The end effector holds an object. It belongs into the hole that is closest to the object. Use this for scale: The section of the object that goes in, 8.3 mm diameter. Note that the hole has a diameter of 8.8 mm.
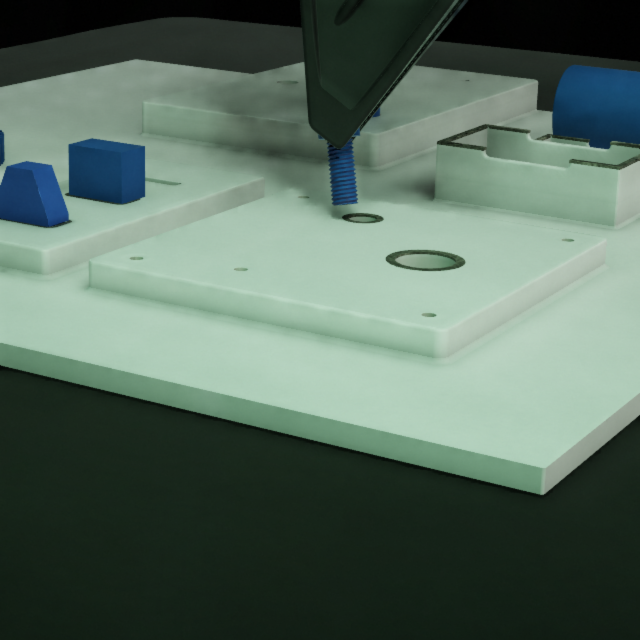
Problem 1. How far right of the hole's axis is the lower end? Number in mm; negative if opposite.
-5.5
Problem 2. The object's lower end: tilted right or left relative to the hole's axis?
right
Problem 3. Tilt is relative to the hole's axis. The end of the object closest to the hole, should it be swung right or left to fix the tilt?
It should be swung left.
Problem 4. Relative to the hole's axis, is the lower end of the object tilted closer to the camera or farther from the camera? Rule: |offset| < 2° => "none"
closer
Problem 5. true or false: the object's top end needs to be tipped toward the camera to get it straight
true
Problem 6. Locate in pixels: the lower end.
(345, 204)
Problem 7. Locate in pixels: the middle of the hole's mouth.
(362, 218)
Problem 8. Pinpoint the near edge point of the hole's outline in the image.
(362, 221)
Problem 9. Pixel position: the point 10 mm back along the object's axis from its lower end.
(342, 171)
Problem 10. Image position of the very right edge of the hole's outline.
(377, 218)
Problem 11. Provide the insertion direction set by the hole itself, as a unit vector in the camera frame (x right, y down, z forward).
[-0.03, 0.95, 0.30]
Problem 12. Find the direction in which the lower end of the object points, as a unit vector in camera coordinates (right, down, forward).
[0.10, 0.99, 0.06]
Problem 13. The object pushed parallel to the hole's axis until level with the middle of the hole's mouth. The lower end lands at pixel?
(344, 218)
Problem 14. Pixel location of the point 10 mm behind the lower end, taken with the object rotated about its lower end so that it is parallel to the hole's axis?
(346, 172)
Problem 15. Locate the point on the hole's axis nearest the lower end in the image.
(363, 204)
